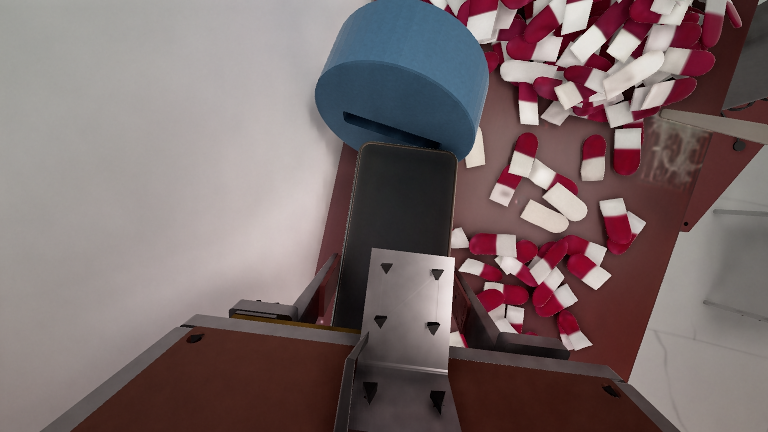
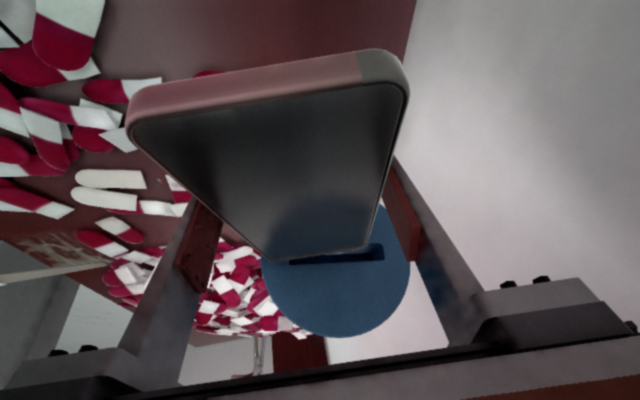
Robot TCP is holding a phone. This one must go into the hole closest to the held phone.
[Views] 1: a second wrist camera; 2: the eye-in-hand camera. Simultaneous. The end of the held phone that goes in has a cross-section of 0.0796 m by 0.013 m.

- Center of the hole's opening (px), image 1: [391, 132]
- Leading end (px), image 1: [408, 148]
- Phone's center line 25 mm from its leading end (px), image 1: [405, 177]
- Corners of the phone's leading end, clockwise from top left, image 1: [366, 139], [453, 150], [448, 156], [367, 146]
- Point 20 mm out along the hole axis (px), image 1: [384, 154]
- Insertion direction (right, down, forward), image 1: [0.30, -0.94, 0.19]
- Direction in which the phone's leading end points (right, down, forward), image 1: [0.13, -0.98, 0.16]
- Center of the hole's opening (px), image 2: [337, 253]
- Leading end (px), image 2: [317, 248]
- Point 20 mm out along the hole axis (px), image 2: [340, 247]
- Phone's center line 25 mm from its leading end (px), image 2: [314, 239]
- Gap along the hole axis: 7 mm
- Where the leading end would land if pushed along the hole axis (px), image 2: [316, 250]
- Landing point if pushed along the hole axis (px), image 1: [411, 141]

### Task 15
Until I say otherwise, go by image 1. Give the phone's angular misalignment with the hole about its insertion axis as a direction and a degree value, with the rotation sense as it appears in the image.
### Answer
anticlockwise 4 deg

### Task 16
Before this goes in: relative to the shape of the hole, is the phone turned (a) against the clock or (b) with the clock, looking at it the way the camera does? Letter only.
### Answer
a

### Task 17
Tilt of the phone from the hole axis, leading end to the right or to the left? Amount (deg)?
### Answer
Left, 10 deg

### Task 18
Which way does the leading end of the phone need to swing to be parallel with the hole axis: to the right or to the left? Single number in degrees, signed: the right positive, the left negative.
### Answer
10

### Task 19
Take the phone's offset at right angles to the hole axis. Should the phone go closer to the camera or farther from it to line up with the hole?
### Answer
Closer

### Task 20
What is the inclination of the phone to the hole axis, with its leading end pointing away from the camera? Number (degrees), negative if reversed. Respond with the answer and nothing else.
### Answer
-1
